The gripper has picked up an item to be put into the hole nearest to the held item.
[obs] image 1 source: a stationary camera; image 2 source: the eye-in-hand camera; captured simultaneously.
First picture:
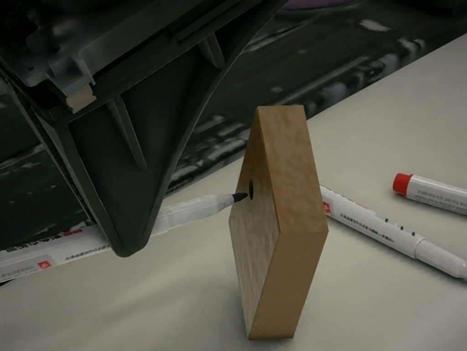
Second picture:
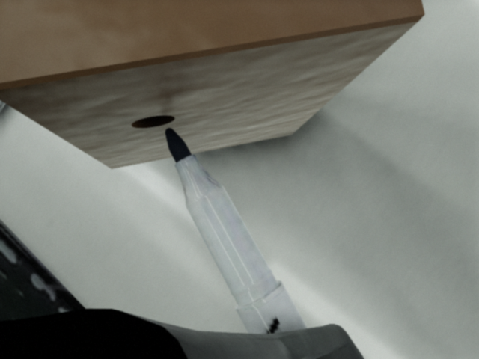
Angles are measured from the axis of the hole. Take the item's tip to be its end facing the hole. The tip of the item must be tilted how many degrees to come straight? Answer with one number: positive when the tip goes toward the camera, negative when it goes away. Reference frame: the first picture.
+11°

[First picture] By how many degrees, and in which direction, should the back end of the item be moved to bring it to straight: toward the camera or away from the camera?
11°, away from the camera

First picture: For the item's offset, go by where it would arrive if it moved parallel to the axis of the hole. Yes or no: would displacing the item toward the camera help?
No

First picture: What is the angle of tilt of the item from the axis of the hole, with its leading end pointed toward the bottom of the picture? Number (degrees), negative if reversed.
-13

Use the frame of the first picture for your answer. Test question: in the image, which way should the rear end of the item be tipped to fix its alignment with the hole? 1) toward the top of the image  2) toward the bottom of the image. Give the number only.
1
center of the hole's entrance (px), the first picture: (251, 189)
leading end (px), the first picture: (247, 194)
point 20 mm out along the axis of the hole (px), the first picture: (200, 191)
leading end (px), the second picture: (167, 128)
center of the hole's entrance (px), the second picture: (153, 122)
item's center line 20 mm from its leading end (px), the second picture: (217, 220)
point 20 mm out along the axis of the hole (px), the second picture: (173, 224)
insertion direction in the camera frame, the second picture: [-0.20, -0.98, 0.07]
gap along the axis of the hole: 1.8 mm
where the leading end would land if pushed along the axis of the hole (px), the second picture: (165, 119)
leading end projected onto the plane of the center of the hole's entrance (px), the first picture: (252, 194)
